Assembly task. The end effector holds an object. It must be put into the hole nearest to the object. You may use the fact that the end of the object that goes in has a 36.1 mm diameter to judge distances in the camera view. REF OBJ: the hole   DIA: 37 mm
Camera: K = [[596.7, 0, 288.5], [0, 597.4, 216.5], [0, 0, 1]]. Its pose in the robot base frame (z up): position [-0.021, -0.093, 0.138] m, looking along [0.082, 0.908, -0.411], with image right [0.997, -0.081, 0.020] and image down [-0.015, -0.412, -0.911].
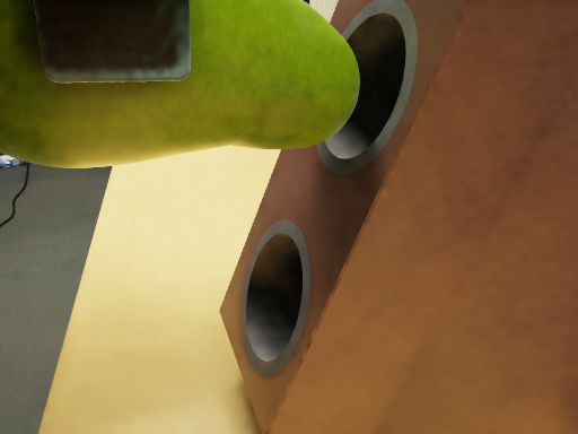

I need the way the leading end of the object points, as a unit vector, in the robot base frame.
[0.89, 0.26, -0.37]
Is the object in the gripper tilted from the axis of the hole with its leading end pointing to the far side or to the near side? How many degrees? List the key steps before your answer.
If it were straight, the object would be seen about 62° from end-on
It's seen about 61° from end-on
Its rear end leans 62 - 61 = 1° to the near side, so its leading end points to the far side
So: 1° to the far side
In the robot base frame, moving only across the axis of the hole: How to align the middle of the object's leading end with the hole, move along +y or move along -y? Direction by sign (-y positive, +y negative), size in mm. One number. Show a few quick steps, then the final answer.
Move toward the bottom of the picture ≈ -4.7 mm, along [-0.29, -0.16, -0.94]
Move to the far side ≈ -0.2 mm, along [-0.28, 0.96, -0.07]
y: -4.7 × -0.16 + -0.2 × 0.96 = 0.6 mm
So: -0.6
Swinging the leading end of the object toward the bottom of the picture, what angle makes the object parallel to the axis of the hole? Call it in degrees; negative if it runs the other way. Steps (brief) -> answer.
Leading end at (345, 102)
30 mm back along its center line: (238, 62)
If it were straight, that would be at (235, 68)
The difference has a component of 6.6 px toward the top of the picture
At about 4.46 px/mm, that's 6.6 / 4.46 = 1.5 mm
Its rear end leans asin(1.5 / 30) = 3° that way, so its leading end points toward the bottom of the picture
So: -3
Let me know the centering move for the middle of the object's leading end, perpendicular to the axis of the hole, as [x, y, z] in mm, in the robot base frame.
[1.4, 0.6, 4.4]
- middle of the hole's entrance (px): (359, 86)
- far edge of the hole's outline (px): (328, 77)
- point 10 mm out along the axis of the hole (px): (325, 75)
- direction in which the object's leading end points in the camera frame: [0.86, 0.22, 0.46]
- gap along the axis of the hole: 2.3 mm
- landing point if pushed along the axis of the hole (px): (353, 104)
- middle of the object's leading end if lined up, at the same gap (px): (351, 84)
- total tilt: 3°
